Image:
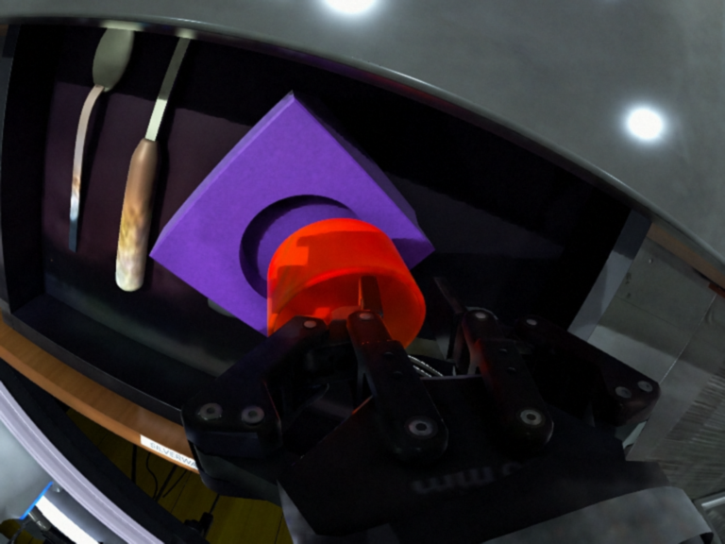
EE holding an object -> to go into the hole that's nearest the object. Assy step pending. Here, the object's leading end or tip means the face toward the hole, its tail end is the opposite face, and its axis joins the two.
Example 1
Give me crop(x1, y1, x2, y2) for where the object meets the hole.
crop(210, 100, 510, 400)
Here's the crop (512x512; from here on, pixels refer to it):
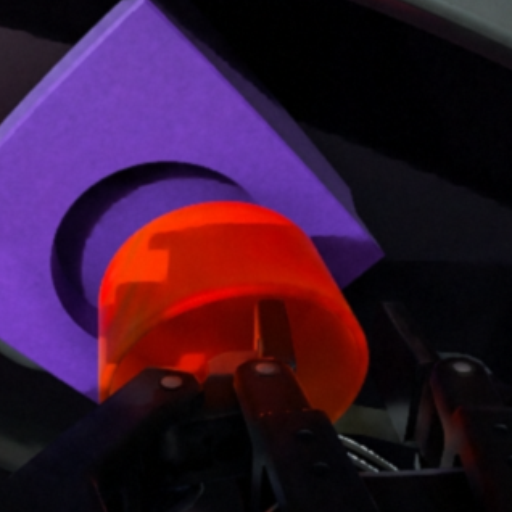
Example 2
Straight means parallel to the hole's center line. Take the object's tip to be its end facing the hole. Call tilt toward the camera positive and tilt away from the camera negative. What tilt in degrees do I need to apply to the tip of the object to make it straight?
-7°
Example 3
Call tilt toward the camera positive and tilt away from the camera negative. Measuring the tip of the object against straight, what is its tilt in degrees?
+7°
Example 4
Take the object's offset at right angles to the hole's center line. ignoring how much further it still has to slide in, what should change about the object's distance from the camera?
make it closer
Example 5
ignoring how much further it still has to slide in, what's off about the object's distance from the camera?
it's too far
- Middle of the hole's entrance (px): (163, 266)
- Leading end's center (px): (211, 292)
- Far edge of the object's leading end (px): (222, 365)
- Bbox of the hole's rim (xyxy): [50, 161, 274, 355]
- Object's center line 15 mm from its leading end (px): (222, 333)
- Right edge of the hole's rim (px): (274, 246)
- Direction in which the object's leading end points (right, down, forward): [-0.23, -0.65, 0.73]
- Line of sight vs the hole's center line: 32 degrees
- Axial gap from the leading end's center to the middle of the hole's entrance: 10.7 mm
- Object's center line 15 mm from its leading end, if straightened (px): (219, 327)
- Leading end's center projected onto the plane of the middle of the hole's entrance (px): (205, 269)
